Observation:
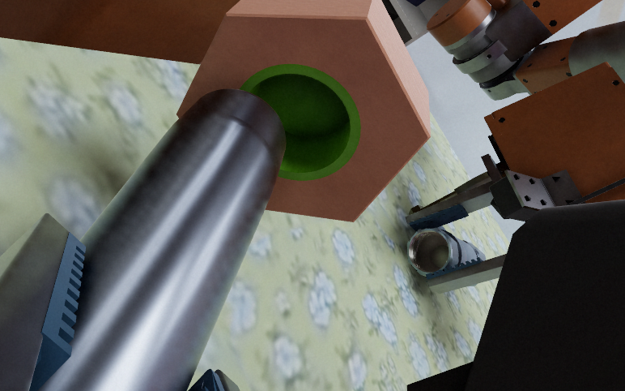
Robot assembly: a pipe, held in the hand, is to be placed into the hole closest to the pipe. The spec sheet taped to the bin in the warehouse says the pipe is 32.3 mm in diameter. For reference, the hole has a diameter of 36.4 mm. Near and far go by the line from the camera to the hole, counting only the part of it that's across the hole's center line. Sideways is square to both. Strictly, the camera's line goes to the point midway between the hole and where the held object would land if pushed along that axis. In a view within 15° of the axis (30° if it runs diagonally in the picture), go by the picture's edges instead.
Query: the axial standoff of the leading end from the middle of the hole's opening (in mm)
20.6 mm
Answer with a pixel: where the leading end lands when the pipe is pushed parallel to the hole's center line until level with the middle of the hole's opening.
(256, 101)
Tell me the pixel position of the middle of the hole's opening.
(293, 125)
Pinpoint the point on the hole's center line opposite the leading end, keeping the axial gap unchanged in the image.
(279, 157)
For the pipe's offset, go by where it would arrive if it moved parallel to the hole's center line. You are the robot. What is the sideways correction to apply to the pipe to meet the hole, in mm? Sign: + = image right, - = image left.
+14.4 mm
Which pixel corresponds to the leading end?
(238, 130)
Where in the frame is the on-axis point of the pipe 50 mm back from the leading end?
(164, 254)
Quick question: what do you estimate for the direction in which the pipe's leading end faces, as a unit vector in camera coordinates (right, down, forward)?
[0.34, -0.54, 0.77]
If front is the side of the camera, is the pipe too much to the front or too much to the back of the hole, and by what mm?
Too much to the front, 1.7 mm.
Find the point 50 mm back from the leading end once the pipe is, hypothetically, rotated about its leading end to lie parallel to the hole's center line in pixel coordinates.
(170, 240)
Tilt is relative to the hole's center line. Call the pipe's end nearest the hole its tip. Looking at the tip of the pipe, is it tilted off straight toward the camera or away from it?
Toward
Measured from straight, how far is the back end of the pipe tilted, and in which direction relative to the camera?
6°, away from the camera
